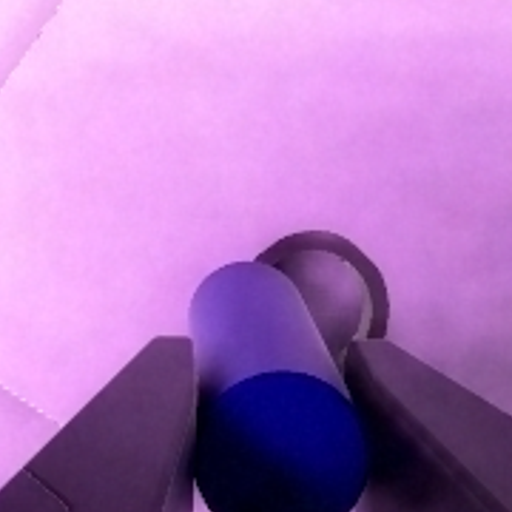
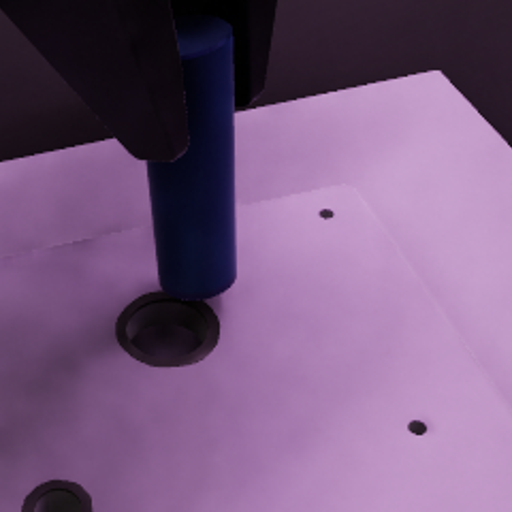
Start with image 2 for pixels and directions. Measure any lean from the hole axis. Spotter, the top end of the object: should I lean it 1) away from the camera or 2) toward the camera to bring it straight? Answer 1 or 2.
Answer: 2
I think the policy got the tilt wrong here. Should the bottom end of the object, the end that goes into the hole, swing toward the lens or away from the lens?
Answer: away
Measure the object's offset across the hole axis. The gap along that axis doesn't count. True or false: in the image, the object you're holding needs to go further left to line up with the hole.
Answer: True
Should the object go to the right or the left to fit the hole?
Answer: It should go to the left.
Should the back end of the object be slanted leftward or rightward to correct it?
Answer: It should be slanted rightward.
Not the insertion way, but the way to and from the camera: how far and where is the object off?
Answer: 8.4 mm too far from the camera
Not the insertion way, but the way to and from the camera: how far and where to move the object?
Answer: 8.4 mm closer to the camera
